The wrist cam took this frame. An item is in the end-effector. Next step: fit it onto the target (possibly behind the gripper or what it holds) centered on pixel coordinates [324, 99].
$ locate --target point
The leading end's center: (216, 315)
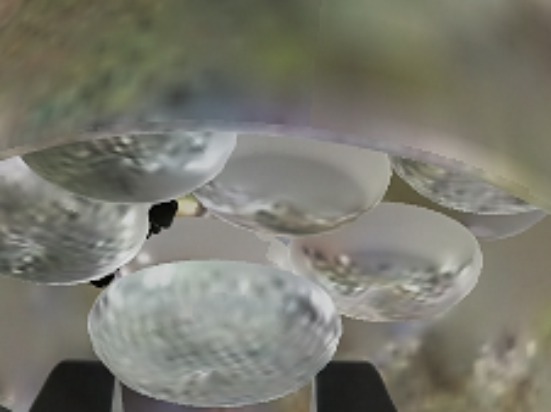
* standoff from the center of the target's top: 14 mm
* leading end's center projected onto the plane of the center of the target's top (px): (240, 128)
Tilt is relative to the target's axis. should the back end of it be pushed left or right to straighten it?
left
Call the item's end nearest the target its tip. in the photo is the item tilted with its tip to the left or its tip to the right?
left
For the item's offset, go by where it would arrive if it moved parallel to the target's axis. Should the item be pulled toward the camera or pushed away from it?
pulled
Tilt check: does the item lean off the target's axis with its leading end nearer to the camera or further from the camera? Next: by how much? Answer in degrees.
nearer, 0.3 degrees
